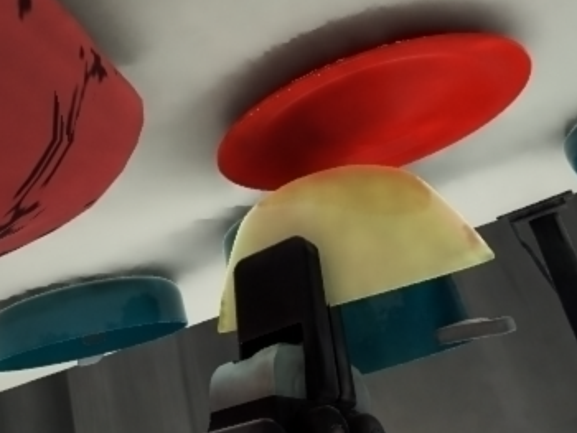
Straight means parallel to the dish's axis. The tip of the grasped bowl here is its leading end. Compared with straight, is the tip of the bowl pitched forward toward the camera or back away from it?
The tip is pitched forward toward the camera.
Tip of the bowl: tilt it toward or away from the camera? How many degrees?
Away, 6°
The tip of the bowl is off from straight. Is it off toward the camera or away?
toward
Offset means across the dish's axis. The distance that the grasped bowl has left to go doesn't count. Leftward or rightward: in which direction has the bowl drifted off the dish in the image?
Leftward
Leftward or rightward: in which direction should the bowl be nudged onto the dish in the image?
Rightward
